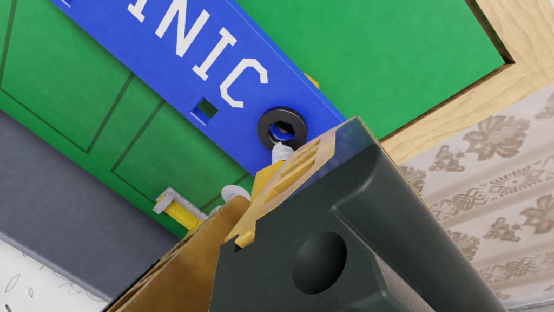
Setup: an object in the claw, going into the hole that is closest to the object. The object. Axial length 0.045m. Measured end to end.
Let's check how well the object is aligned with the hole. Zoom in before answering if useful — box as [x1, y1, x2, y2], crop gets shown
[230, 90, 330, 190]
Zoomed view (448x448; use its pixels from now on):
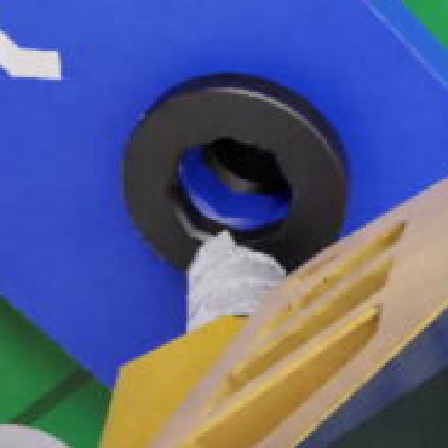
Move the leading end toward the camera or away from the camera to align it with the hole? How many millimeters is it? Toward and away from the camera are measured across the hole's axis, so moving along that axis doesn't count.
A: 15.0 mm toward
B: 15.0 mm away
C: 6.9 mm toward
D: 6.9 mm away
C
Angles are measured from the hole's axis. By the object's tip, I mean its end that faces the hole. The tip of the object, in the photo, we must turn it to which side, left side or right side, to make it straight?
right
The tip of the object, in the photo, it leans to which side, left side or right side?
left
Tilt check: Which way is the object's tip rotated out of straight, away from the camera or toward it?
The tip is rotated 8° away from the camera.
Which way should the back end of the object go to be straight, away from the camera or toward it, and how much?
Away from the camera, 8 degrees.
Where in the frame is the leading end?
(235, 269)
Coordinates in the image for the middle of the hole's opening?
(231, 195)
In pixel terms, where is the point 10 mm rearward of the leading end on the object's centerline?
(238, 321)
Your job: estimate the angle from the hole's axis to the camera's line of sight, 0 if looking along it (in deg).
33 deg
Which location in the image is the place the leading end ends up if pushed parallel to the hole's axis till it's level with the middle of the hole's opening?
(240, 257)
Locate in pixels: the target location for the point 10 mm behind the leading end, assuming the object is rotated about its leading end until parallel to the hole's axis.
(214, 325)
